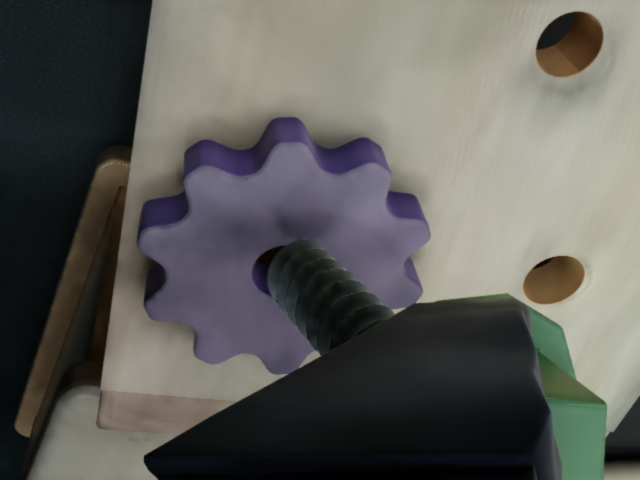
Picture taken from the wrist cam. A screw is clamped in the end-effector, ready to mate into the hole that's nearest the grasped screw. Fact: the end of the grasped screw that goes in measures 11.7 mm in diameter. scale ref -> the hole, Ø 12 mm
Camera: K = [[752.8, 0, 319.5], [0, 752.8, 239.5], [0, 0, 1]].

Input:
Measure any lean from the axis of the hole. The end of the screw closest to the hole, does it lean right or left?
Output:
It leans left.
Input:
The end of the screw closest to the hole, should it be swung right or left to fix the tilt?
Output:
It should be swung right.
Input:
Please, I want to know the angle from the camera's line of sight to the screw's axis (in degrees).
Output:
33.4 degrees
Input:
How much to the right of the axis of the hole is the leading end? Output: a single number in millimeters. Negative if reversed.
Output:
2
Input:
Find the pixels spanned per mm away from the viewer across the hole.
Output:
4.3
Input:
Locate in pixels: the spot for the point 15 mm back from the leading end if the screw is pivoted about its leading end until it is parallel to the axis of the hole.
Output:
(305, 328)
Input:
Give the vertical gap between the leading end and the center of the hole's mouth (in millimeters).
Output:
8 mm
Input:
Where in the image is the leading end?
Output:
(295, 266)
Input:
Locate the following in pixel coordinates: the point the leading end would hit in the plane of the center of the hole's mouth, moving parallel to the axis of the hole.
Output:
(291, 238)
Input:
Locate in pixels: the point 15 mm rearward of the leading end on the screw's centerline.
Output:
(334, 306)
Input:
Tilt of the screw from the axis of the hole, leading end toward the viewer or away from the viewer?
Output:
away
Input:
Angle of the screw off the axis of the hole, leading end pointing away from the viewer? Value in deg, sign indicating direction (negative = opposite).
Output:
10.7
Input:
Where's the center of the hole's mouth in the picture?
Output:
(285, 272)
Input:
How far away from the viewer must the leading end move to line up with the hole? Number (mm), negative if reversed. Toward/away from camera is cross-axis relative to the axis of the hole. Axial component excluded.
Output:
7
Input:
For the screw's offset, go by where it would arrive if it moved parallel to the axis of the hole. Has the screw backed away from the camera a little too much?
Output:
No
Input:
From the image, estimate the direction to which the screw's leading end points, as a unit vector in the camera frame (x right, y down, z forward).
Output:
[-0.41, -0.37, 0.84]
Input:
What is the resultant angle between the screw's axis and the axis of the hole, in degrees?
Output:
20.9 degrees
